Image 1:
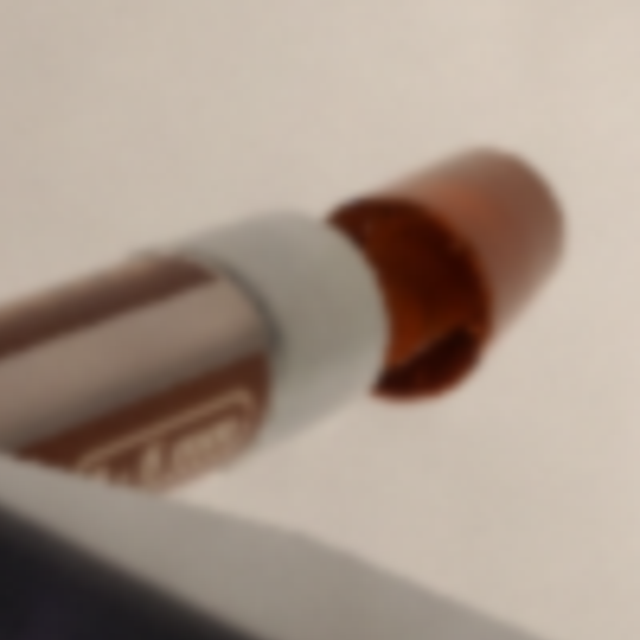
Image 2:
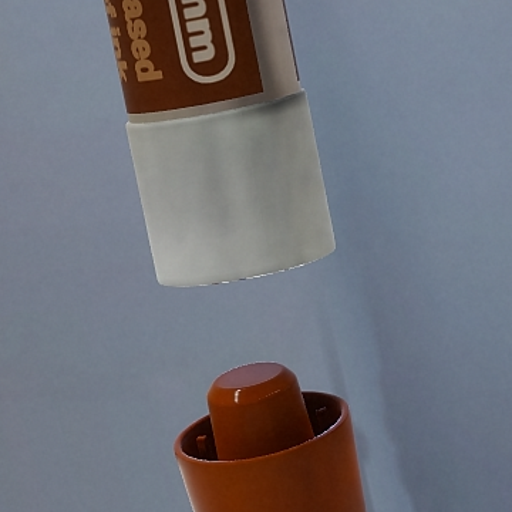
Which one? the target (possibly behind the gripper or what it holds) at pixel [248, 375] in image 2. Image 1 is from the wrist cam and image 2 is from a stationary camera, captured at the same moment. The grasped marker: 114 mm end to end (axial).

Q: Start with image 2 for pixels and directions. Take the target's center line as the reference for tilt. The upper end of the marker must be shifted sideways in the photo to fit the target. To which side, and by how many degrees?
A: Left, 2.4°

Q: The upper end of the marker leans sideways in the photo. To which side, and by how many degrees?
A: Right, 2.4°

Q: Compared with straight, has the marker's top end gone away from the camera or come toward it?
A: Away

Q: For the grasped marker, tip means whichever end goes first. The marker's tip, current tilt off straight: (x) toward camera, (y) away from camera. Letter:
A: x

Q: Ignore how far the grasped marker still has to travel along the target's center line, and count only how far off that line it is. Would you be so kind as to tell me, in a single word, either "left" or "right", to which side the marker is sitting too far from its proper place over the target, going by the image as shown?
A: right

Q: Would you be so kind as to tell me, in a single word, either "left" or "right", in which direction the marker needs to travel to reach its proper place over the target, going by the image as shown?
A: left

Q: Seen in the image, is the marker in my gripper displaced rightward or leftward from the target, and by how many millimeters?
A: Rightward, 2.4 mm

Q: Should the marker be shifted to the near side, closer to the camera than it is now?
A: Yes
